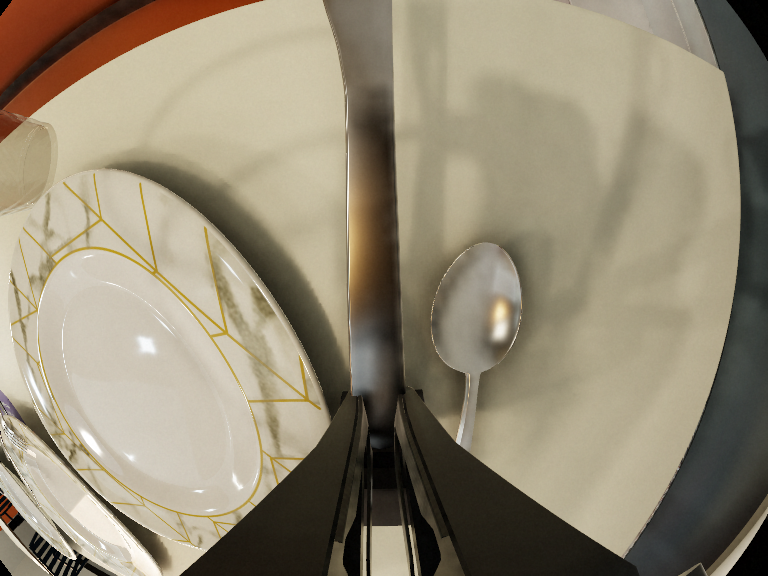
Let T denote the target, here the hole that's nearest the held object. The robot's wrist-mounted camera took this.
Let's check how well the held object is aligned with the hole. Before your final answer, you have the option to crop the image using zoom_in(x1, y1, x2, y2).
zoom_in(240, 320, 480, 560)
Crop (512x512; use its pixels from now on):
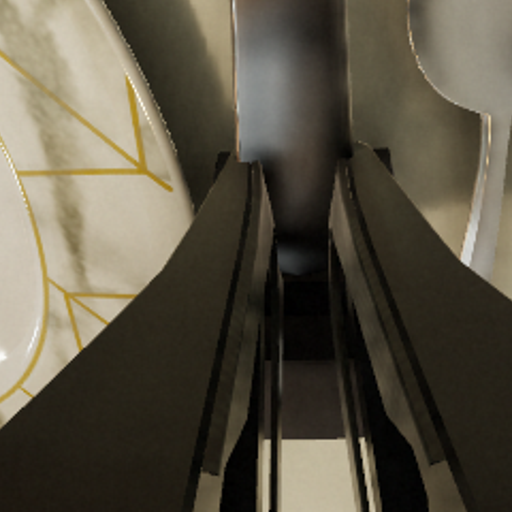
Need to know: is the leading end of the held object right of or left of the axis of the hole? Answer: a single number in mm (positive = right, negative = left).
-1.7
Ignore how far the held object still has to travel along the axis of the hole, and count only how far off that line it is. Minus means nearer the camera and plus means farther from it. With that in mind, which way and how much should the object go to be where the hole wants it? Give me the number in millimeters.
-3.9 mm
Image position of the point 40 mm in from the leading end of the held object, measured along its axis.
x=289, y=68
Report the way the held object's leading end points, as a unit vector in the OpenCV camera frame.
[0.03, 0.91, 0.42]
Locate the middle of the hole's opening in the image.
x=312, y=298
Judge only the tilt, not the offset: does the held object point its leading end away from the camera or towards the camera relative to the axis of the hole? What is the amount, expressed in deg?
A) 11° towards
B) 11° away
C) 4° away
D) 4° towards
B
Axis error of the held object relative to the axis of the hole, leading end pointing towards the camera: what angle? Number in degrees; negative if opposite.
-11
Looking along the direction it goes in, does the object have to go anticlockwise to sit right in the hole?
No
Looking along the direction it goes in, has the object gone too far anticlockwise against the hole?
Yes
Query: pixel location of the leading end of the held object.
x=300, y=268
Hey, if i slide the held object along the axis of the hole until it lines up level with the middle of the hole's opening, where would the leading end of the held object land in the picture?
x=301, y=282
